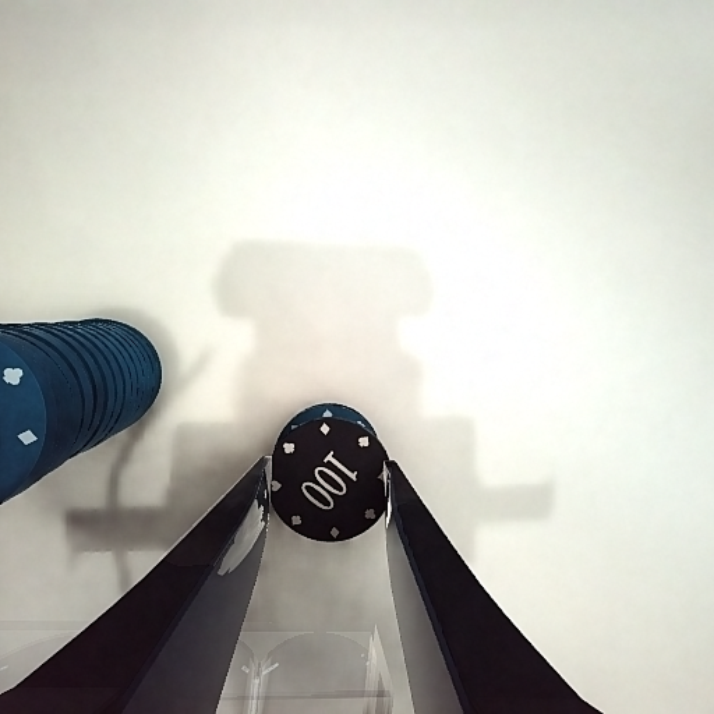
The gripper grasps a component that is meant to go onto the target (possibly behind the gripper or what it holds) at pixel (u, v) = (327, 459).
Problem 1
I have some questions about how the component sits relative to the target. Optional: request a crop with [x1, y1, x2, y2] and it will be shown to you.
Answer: [200, 320, 440, 560]
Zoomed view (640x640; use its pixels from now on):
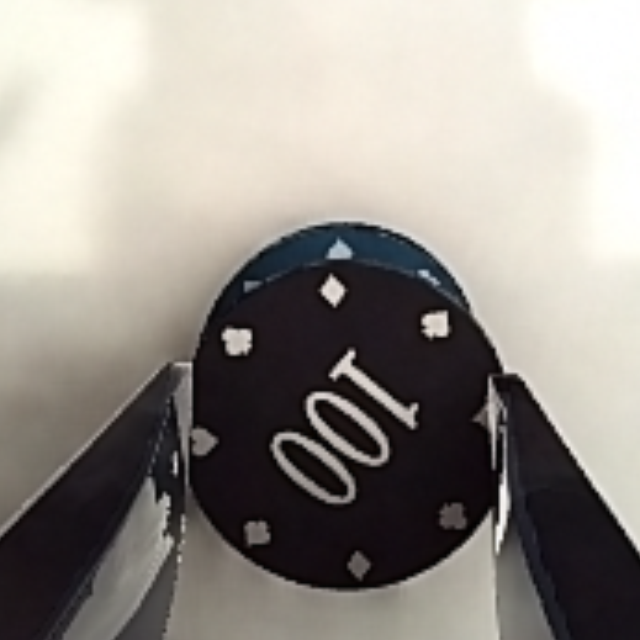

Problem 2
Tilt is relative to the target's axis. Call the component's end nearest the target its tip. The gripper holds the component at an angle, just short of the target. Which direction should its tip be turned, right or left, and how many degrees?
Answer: Left, 8 degrees

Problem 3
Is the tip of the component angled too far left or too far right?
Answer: Too far right

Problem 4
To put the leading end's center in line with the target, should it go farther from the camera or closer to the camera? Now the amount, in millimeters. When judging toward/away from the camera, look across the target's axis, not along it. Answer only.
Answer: 1.0 mm closer
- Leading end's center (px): (347, 418)
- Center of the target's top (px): (340, 373)
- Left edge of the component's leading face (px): (186, 440)
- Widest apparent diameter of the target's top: 294 px
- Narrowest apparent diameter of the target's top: 278 px
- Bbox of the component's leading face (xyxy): [185, 258, 510, 575]
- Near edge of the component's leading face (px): (323, 259)
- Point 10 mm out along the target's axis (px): (344, 396)
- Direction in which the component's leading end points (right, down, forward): [0.00, -0.06, 1.00]
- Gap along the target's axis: 15.2 mm
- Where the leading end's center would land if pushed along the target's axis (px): (342, 380)
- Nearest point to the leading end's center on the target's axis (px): (346, 410)
